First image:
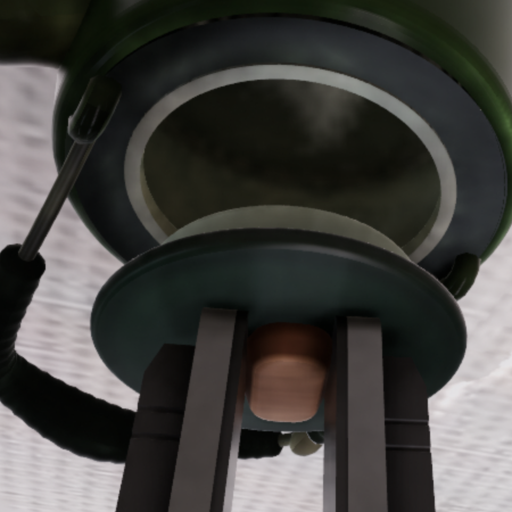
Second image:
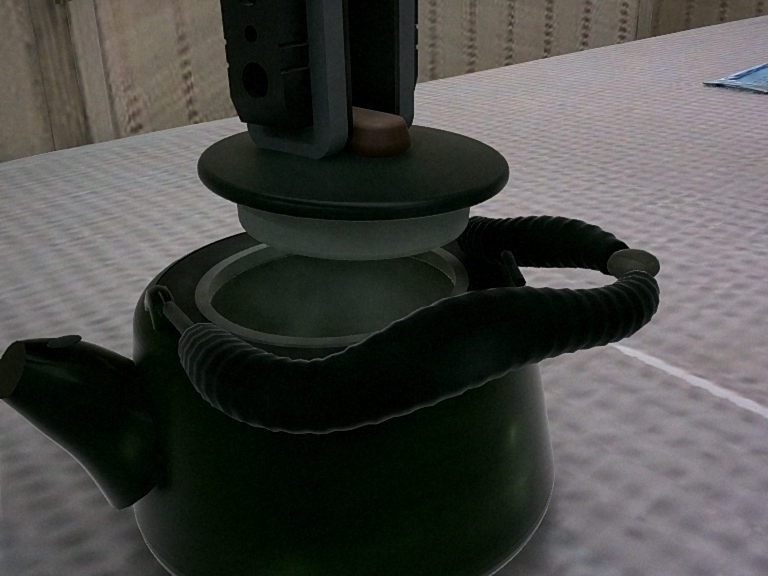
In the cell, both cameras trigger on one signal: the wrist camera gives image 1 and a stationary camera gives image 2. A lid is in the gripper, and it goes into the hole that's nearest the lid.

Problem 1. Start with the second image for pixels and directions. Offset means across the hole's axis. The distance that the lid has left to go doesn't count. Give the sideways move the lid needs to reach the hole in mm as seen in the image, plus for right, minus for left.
-5.4 mm

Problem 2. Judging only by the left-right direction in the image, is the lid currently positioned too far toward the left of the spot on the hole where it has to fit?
No

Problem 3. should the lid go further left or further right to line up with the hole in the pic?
further left

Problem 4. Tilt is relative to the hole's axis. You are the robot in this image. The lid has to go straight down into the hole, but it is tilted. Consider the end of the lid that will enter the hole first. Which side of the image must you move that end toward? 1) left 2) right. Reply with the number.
2

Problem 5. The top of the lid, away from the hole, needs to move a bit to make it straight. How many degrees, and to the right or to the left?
4° to the left

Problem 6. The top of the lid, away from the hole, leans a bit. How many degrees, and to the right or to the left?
4° to the right

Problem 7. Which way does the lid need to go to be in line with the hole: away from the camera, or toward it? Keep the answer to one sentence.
It needs to go away from the camera.
